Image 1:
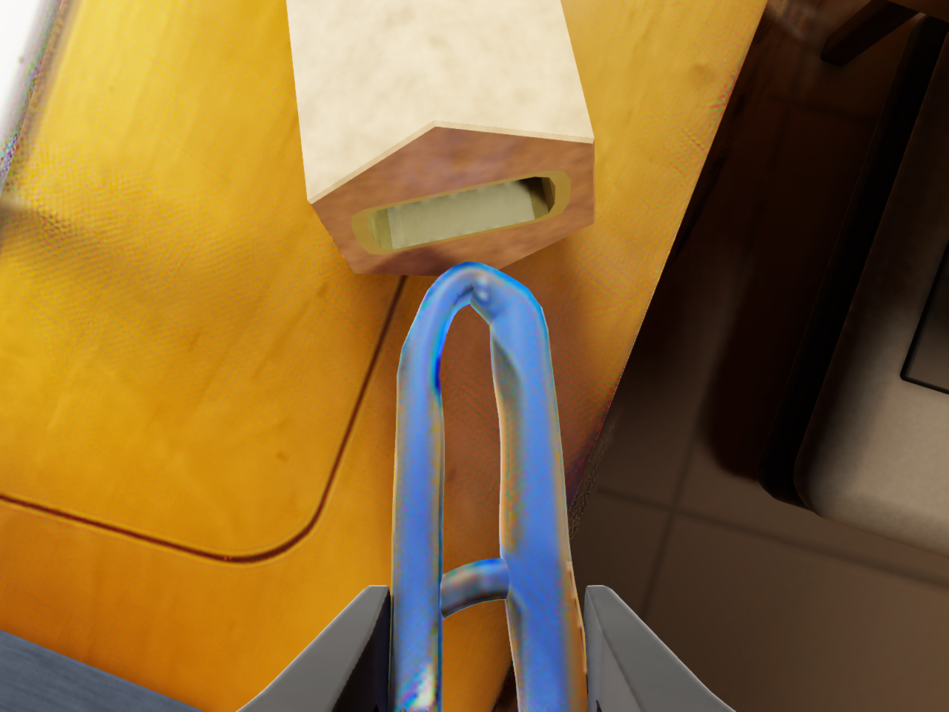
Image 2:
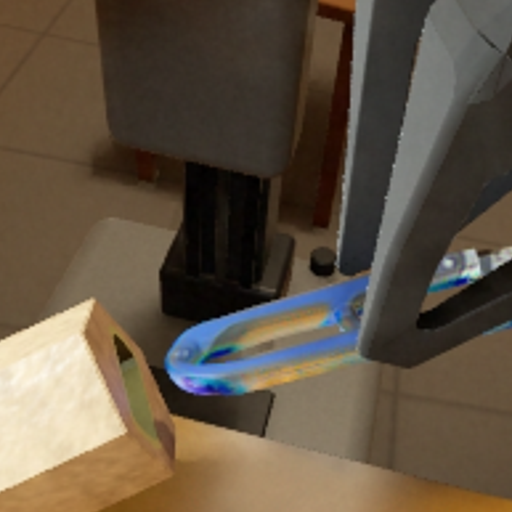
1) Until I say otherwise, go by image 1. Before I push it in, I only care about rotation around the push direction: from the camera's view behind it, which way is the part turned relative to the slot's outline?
Clockwise
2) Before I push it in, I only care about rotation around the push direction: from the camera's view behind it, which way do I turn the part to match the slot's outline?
Counterclockwise
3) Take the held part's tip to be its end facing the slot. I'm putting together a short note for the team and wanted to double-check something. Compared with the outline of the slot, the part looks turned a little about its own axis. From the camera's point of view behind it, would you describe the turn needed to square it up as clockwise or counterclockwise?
Counterclockwise
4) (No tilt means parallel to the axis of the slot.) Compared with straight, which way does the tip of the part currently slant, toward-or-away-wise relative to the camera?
Toward the camera
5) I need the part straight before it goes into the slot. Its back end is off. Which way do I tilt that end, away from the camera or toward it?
Toward the camera.
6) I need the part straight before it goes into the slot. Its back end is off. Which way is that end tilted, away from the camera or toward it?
Away from the camera.
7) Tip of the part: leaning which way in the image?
Right
